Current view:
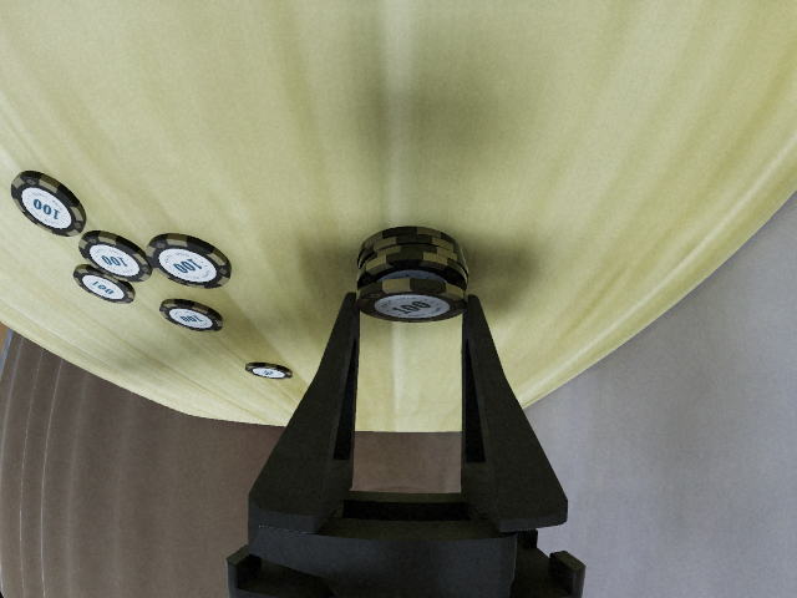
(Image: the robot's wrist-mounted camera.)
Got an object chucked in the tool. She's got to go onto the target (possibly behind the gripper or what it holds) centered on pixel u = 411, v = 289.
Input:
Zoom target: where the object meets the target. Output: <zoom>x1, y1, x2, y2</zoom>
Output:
<zoom>280, 180, 510, 410</zoom>
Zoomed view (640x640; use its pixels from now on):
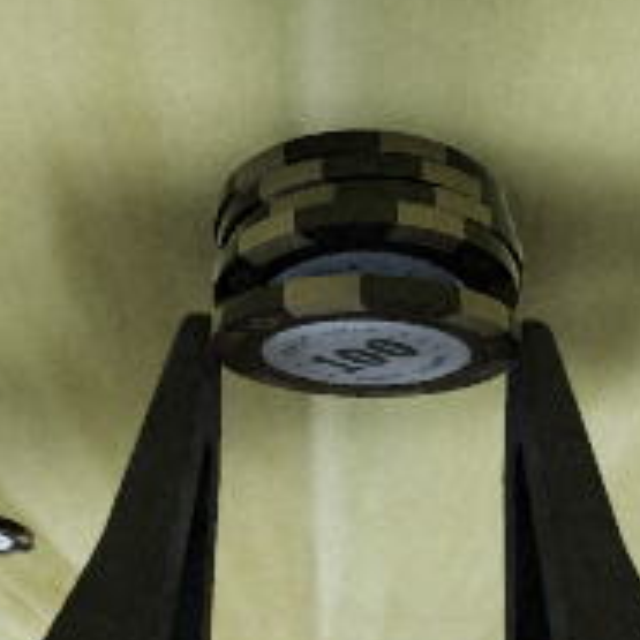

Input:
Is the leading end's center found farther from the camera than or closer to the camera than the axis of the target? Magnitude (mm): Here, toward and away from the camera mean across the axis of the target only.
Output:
0 mm

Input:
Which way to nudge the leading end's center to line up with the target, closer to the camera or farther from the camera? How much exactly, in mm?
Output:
0 mm

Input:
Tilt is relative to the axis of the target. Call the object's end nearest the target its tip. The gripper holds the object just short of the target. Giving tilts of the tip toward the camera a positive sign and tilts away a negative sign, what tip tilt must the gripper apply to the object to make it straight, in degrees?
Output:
-8°

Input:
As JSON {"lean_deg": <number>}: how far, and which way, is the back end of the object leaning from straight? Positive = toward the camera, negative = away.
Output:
{"lean_deg": -8}
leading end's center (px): [366, 332]
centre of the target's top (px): [365, 306]
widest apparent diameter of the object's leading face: 311 px
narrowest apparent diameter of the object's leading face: 103 px
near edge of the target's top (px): [365, 221]
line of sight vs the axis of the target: 62°
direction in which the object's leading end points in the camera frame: [0.03, -0.94, 0.33]
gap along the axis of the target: 4 mm
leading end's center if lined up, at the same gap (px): [365, 331]
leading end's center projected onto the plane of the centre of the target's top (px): [366, 307]
